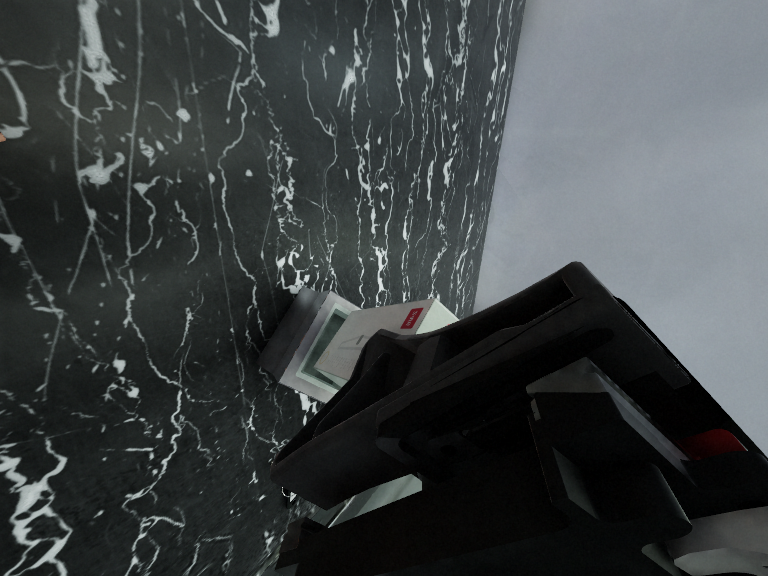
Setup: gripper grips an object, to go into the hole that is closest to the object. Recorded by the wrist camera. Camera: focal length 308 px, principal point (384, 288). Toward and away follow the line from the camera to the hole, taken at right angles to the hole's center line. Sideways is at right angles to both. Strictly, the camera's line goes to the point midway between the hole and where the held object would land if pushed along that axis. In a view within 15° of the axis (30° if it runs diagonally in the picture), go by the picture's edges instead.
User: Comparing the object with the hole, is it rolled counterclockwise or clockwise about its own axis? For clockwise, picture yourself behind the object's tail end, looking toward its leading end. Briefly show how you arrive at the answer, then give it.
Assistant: Across its leading end, its midline runs from (330, 379) to (367, 323)
Matched to the hole, that would run from (334, 381) to (363, 320)
So it's rolled about 8° clockwise
So: clockwise
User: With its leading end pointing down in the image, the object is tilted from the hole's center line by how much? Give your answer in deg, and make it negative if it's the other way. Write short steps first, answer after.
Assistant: Leading end at (349, 350)
10 mm back along its center line: (354, 351)
If it were straight, that would be at (353, 351)
The difference has a component of 0.7 px up in the image
At about 1.35 px/mm, that's 0.7 / 1.35 = 0.5 mm
Its tail end leans asin(0.5 / 10) = 3° that way, so its leading end points down in the image
So: 3
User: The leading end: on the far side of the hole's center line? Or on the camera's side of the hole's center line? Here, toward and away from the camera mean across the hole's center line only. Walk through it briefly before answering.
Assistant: Leading end at (349, 350), hole at (338, 349)
Gap along the axis ≈ 5.7 mm
Pushed straight in, it lands at (347, 349)
Its miss has a component of 8.2 px away from the camera
Scale that way ≈ 1.18 px/mm
Offset = 8.2 / 1.18 = 6.9 mm
So: far side
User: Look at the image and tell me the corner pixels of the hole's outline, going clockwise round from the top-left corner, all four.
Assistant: (335, 307), (372, 329), (341, 391), (300, 372)
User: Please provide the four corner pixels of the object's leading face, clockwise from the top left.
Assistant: (351, 310), (382, 335), (347, 391), (312, 367)
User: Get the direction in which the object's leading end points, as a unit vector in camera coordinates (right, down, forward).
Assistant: [-0.47, 0.12, 0.88]
